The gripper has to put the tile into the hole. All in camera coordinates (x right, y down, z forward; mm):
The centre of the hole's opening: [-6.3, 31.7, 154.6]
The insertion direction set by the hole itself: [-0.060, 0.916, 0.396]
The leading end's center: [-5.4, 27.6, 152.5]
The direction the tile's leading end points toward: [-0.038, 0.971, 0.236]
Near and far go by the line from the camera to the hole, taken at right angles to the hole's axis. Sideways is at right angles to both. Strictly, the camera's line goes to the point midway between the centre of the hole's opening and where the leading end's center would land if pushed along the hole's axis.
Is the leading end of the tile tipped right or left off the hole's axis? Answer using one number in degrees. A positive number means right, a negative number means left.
+1.2
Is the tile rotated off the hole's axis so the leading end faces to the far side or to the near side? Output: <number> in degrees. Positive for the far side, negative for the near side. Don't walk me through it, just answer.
-9.7
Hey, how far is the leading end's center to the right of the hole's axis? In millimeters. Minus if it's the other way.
+0.6
